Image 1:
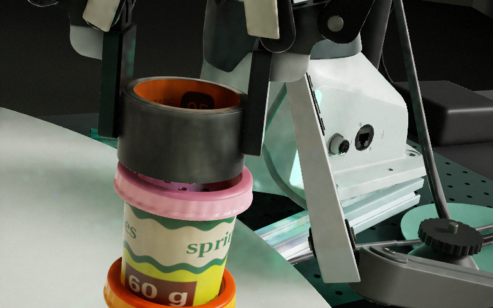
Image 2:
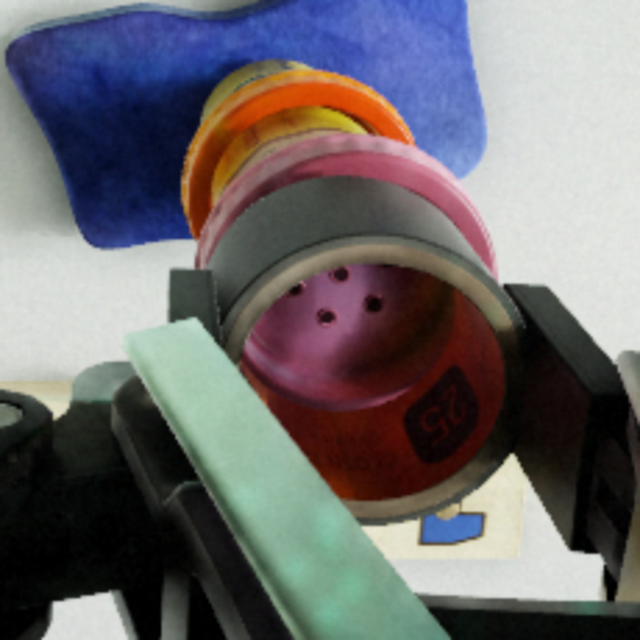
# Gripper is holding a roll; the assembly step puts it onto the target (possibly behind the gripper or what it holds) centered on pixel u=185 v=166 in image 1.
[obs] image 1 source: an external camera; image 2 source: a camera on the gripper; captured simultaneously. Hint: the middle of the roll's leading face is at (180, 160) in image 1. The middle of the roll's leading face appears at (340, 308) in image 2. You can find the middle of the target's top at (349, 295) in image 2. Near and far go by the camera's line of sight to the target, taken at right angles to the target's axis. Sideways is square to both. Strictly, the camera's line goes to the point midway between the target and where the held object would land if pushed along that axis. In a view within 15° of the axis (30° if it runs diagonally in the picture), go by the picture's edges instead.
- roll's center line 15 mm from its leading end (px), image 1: (184, 121)
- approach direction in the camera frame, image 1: [-0.14, 0.93, 0.34]
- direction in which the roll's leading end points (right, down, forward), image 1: [-0.12, 0.93, 0.34]
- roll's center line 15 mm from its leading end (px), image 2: (356, 350)
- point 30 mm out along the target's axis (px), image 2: (392, 385)
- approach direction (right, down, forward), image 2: [0.01, -0.27, 0.96]
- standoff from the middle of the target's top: 3 mm
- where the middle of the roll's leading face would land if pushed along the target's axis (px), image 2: (337, 301)
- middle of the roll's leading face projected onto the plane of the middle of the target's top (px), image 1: (179, 166)
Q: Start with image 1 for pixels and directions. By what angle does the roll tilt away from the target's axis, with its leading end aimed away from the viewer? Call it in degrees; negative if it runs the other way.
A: -1
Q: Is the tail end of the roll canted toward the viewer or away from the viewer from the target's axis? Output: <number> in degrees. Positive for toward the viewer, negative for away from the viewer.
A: -1
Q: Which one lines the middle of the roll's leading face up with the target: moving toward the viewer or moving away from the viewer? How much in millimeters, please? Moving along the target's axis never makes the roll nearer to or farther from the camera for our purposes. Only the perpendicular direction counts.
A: away, 1 mm
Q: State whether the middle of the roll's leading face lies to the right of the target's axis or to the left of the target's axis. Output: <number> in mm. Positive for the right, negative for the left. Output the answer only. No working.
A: -2
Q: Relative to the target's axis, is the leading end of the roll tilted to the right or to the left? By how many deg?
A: right, 1°
